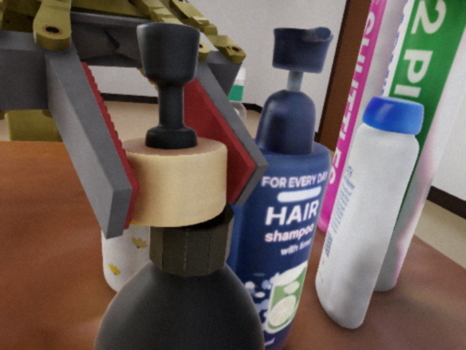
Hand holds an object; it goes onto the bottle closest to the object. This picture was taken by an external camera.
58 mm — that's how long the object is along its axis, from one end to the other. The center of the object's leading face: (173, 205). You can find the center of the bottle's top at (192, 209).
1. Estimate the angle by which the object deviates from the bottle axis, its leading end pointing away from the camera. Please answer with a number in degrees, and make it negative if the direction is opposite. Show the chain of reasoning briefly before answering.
If it were straight, the object would be seen about 63° from end-on
It's seen about 68° from end-on
Its top leans 68 - 63 = 5° further from the camera, so its leading end points nearer to the camera
Final answer: -5
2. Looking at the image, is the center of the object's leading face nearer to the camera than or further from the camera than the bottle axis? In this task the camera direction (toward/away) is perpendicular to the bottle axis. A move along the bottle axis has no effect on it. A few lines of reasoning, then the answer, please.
Leading end at (173, 205), bottle at (192, 209)
Gap along the axis ≈ 3.4 mm
Pushed straight on, it lands at (173, 213)
Its miss has a component of 5.3 px nearer to the camera
Scale that way ≈ 1.3 px/mm
Offset = 5.3 / 1.3 = 4.1 mm
Final answer: nearer
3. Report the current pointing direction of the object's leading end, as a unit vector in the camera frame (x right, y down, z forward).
[-0.03, 0.96, 0.28]
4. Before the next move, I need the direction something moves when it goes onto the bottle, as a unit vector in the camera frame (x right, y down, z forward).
[-0.11, 0.93, 0.36]
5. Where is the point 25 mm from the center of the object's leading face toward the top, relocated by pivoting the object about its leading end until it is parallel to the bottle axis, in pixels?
(176, 137)
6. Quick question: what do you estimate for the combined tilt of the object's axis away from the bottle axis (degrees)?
7
